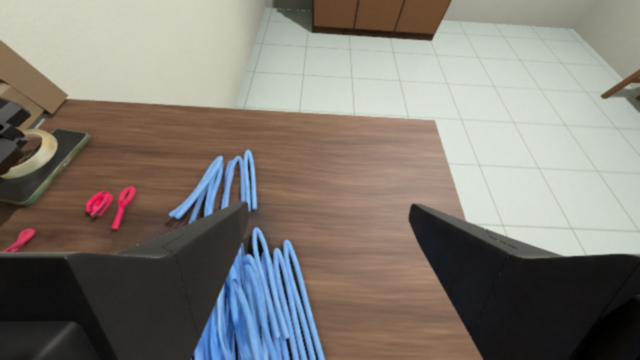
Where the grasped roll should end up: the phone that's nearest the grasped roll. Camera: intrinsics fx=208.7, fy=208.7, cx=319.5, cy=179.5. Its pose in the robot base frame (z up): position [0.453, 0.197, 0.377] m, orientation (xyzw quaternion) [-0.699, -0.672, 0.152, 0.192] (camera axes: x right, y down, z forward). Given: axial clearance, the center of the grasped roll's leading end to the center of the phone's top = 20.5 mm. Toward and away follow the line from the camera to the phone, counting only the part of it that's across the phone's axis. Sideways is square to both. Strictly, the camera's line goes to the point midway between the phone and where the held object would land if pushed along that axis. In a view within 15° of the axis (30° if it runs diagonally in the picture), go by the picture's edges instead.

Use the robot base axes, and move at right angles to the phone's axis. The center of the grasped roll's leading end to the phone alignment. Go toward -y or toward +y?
+y

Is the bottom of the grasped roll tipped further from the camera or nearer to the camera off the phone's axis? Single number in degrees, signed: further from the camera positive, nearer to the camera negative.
-0.8

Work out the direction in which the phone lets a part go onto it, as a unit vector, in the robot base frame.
[0.00, 0.00, -1.00]

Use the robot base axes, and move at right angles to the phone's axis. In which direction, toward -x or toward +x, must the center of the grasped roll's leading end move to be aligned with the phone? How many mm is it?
+x, 3.3 mm

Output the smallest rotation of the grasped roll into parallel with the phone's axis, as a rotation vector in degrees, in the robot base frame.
[-1, -1, 0]

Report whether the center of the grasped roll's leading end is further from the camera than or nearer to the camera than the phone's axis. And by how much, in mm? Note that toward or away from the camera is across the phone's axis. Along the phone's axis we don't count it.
Can't tell exactly from this view: somewhere between 1.0 mm nearer and 9.0 mm further. A closer look or another angle would help.

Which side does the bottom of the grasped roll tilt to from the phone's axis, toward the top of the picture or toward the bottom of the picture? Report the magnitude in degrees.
Up, 1.0°

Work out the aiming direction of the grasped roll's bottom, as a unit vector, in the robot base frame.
[-0.01, 0.02, -1.00]

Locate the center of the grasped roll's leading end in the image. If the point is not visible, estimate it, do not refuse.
(26, 154)

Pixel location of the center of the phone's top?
(41, 162)

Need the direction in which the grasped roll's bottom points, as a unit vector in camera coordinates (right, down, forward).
[-0.03, 0.46, 0.89]

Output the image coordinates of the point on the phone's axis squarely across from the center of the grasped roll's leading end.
(28, 156)

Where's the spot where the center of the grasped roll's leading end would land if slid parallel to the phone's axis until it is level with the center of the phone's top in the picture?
(39, 160)
